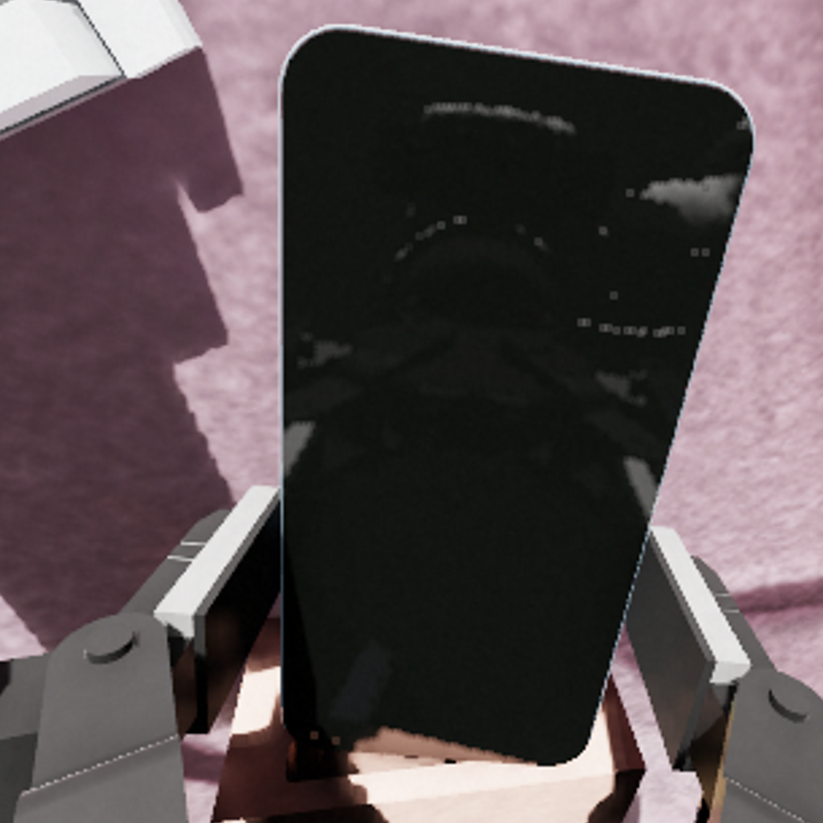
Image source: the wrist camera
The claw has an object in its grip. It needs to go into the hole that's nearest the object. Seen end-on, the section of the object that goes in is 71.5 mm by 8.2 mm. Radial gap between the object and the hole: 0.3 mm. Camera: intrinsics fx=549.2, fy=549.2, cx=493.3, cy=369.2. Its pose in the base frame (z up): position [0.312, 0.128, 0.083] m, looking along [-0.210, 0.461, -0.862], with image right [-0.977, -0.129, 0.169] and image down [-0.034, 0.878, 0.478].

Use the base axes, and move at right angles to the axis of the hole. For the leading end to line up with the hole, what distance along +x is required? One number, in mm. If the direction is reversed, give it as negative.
-2
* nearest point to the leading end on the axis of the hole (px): (444, 743)
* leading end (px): (434, 744)
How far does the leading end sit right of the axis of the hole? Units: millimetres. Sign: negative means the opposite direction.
-2
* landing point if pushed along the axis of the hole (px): (434, 745)
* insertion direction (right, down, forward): [-0.13, 0.88, 0.46]
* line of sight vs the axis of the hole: 28°
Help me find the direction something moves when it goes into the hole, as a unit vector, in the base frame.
[0.00, 1.00, 0.00]
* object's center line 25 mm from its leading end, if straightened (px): (443, 680)
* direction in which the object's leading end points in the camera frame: [-0.14, 0.93, 0.35]
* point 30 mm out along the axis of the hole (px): (456, 666)
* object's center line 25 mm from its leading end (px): (445, 667)
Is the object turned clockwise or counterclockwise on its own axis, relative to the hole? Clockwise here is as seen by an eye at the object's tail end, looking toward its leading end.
clockwise
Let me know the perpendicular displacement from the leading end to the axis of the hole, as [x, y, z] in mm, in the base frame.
[-2.4, 0.0, 0.0]
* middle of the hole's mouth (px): (444, 744)
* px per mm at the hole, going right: 4.1
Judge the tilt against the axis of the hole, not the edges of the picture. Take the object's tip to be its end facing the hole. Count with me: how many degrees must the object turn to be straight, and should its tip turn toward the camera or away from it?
7 degrees, away from the camera.
